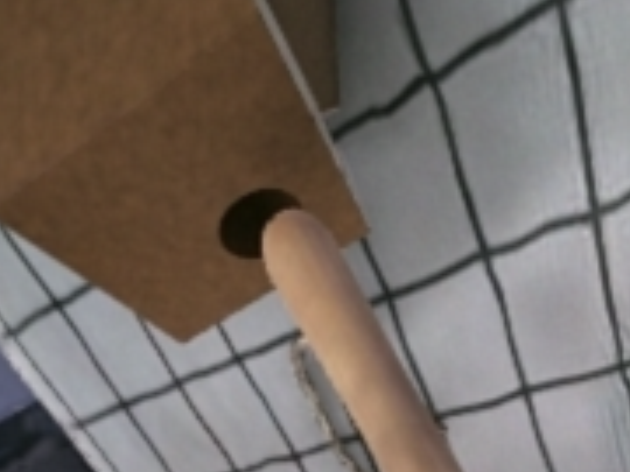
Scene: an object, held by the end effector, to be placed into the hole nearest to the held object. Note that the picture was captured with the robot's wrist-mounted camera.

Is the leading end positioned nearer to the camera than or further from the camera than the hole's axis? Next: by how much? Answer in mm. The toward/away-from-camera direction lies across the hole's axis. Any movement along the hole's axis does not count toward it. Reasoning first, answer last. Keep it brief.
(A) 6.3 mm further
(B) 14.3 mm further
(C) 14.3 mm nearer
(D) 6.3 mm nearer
Leading end at (286, 232), hole at (261, 226)
Gap along the axis ≈ 14.8 mm
Pushed straight in, it lands at (263, 176)
Its miss has a component of 44.5 px nearer to the camera
Scale that way ≈ 3.12 px/mm
Offset = 44.5 / 3.12 = 14.3 mm
Answer: C

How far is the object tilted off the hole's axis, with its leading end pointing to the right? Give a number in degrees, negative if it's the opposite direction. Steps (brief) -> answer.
Leading end at (286, 232)
50 mm back along its center line: (386, 407)
If it were straight, that would be at (367, 423)
The difference has a component of 23.2 px to the right
At about 4.36 px/mm, that's 23.2 / 4.36 = 5.3 mm
Its back end leans asin(5.3 / 50) = 6° that way, so its leading end points to the left
Answer: -6

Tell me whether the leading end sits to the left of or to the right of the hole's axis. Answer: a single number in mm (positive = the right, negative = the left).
5.1
